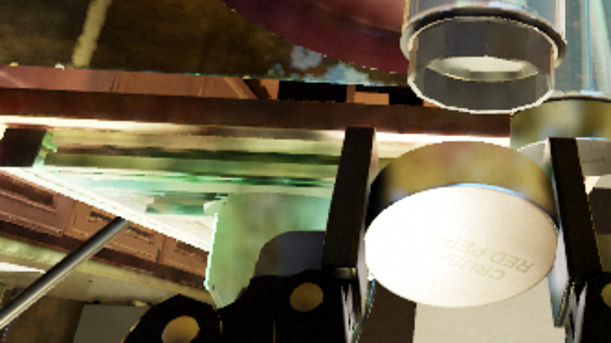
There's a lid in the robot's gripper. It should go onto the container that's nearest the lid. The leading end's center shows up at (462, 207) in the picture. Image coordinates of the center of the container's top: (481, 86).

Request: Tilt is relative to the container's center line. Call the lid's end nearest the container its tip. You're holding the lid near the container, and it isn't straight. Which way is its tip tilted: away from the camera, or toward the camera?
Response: away
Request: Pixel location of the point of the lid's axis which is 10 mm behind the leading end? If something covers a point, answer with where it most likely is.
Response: (462, 243)
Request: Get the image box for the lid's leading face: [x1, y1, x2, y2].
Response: [366, 139, 555, 263]
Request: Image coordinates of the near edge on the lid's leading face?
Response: (462, 139)
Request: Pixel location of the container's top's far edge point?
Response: (479, 113)
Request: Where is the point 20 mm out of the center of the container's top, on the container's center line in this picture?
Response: (477, 162)
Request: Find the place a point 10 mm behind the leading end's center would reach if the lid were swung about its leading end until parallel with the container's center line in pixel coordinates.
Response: (459, 252)
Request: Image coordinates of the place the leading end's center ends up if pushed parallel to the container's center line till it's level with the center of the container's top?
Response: (469, 83)
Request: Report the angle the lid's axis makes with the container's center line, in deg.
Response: 28 degrees
